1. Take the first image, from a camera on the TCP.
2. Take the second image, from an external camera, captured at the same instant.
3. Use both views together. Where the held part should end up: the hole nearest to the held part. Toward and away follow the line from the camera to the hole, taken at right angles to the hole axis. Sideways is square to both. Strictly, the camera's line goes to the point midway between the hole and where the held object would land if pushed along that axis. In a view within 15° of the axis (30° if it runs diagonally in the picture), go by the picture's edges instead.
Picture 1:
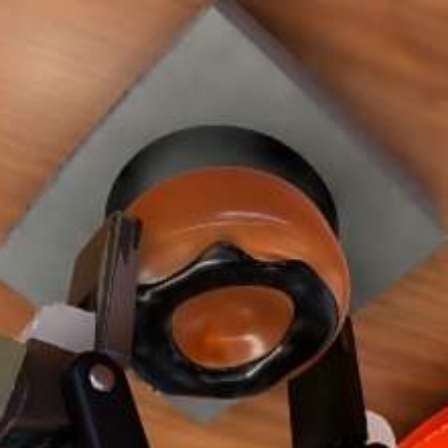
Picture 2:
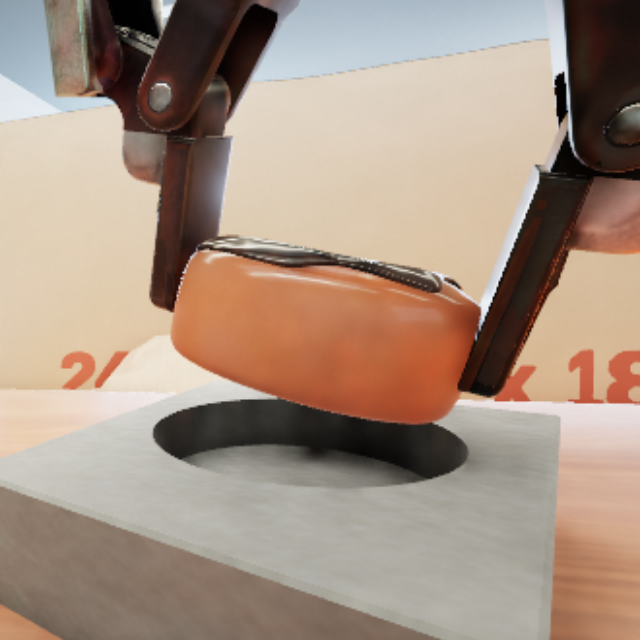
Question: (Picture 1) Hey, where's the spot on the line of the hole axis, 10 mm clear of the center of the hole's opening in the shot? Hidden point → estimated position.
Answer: (216, 256)
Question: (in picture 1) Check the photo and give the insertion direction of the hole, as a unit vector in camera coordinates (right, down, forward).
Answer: [-0.01, -0.55, 0.84]
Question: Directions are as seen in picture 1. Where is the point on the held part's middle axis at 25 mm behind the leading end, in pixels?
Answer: (232, 328)
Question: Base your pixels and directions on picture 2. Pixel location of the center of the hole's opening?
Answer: (295, 431)
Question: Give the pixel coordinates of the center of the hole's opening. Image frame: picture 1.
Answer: (220, 237)
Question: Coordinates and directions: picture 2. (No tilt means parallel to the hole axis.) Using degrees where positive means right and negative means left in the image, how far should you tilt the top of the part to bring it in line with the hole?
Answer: -15°
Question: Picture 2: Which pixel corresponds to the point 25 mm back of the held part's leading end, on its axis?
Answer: (331, 263)
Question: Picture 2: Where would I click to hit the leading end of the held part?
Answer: (296, 375)
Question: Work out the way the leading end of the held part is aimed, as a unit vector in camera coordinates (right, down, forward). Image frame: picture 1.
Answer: [-0.24, -0.62, 0.75]
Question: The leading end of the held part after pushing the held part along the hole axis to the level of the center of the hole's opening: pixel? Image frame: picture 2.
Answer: (295, 431)
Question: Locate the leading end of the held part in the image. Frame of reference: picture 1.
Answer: (216, 262)
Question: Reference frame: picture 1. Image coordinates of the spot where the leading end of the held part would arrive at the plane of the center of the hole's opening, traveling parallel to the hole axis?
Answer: (220, 236)
